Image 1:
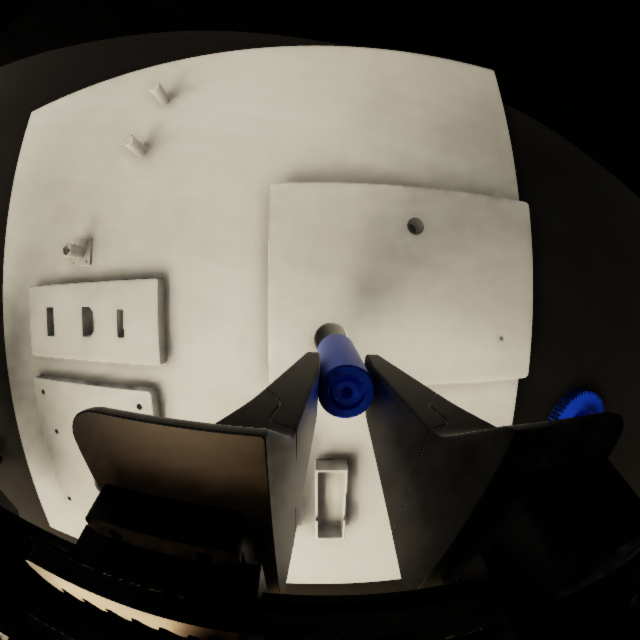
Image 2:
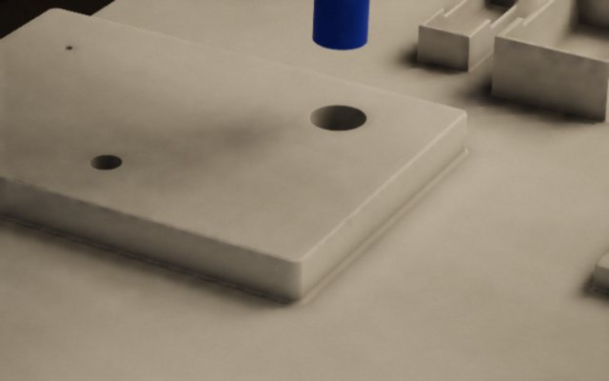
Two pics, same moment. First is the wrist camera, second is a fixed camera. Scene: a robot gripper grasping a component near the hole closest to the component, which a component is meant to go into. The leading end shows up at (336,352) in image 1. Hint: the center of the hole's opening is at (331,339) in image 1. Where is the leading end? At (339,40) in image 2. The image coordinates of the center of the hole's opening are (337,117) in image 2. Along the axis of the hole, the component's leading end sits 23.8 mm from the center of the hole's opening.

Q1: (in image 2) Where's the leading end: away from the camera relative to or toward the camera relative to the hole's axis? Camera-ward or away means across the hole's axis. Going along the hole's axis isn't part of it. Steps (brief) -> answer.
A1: Leading end at (339,40), hole at (337,117)
Gap along the axis ≈ 23.8 mm
Pushed straight in, it lands at (338,113)
Its miss has a component of 4.0 px away from the camera
Scale that way ≈ 1.51 px/mm
Offset = 4.0 / 1.51 = 2.6 mm
Final answer: away
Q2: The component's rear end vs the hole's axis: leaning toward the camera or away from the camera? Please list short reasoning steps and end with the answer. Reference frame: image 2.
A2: If it were straight, the component would be seen about 65° from end-on
It's seen about 69° from end-on
Its rear end leans 69 - 65 = 4° away from the camera, so its leading end points toward the camera
Final answer: away
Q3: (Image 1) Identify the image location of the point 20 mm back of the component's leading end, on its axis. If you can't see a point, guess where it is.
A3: (339,365)
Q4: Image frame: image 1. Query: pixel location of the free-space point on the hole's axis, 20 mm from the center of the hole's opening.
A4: (333,345)
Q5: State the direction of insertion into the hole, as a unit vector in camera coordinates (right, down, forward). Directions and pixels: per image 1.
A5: [-0.01, -0.07, 1.00]
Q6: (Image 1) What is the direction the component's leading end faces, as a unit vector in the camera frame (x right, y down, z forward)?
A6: [-0.01, -0.14, 0.99]
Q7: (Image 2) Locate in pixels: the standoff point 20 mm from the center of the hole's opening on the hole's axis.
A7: (339,56)
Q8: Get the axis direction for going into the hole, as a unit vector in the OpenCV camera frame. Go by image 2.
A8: [-0.01, 0.88, 0.47]
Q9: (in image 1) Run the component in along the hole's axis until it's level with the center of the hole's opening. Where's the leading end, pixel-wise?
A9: (333,344)
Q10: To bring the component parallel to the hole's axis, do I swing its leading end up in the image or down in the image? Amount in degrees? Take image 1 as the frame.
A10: 4° down
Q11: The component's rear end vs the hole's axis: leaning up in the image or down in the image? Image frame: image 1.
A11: down
